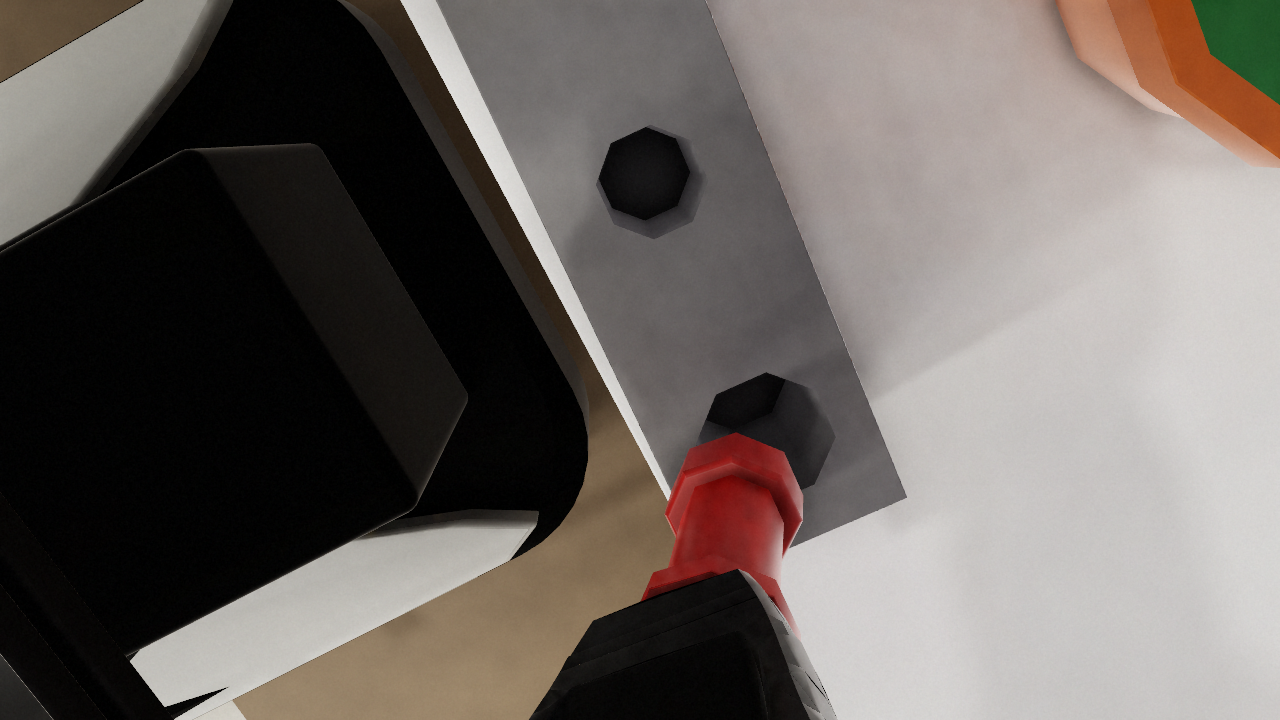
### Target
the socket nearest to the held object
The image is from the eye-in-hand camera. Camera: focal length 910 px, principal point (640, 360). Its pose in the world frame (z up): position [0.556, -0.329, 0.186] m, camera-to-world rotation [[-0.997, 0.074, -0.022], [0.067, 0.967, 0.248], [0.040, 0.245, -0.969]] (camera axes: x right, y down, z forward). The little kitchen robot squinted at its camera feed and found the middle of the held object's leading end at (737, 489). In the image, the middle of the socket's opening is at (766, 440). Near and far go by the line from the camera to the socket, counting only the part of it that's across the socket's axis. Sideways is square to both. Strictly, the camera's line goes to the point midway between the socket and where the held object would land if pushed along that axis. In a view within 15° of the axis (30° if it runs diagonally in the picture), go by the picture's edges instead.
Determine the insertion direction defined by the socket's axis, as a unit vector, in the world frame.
[0.00, 0.00, -1.00]
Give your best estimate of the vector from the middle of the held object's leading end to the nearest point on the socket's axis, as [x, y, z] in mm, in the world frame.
[-6.2, -4.9, 0.0]
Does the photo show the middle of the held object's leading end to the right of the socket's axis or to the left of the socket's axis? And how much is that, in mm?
7.5 mm left
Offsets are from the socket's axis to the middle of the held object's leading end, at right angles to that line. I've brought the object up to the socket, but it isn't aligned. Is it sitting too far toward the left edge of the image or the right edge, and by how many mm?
The left edge, 7.5 mm
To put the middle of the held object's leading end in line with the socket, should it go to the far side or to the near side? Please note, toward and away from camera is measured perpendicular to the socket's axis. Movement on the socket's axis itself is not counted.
near side
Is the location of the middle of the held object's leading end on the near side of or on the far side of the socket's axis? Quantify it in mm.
2.4 mm to the far side
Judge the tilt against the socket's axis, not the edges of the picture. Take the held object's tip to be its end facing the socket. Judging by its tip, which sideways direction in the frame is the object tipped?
Right
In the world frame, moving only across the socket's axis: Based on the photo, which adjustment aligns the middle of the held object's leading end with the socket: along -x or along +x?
-x
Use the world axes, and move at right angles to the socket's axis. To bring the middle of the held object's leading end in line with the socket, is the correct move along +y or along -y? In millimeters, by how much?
4.9 mm -y
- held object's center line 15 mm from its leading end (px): (729, 538)
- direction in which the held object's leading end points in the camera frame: [0.17, -0.33, 0.93]
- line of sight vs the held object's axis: 28 deg
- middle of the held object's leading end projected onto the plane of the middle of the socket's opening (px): (730, 470)
